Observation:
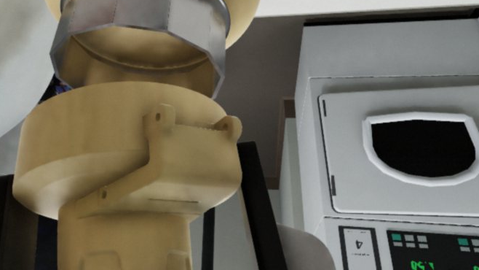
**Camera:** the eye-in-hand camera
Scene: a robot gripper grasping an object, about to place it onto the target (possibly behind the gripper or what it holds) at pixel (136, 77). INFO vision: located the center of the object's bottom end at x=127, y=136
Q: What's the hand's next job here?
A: Tilt the object's back end 9 degrees left and 4 degrees to the far side, pivoting on its leading end. Shift the object 2.9 mm to the near side. Then guide it straight on.
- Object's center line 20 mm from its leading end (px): x=128, y=195
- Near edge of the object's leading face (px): x=134, y=80
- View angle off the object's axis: 65 degrees
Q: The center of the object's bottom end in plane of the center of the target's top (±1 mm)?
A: No
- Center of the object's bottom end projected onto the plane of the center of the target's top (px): x=136, y=81
